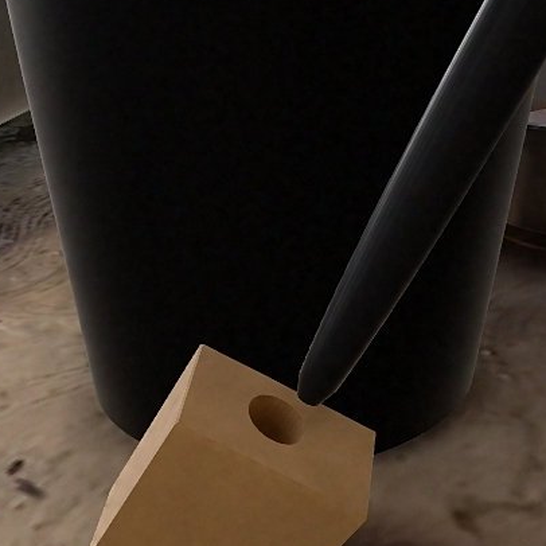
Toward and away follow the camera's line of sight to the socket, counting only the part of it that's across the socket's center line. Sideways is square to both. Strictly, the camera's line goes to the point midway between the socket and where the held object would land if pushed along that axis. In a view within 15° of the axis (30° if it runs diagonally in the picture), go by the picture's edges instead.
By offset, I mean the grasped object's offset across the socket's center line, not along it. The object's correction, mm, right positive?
-2.1 mm

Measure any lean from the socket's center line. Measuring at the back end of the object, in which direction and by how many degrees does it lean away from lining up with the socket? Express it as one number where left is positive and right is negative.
+8°

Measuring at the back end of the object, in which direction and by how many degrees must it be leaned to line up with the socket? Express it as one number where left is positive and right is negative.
-8°

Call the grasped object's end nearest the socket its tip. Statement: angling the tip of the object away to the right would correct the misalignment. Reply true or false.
false

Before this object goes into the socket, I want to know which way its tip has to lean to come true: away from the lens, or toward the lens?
Away from the lens

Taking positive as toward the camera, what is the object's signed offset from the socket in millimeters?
+1.8 mm
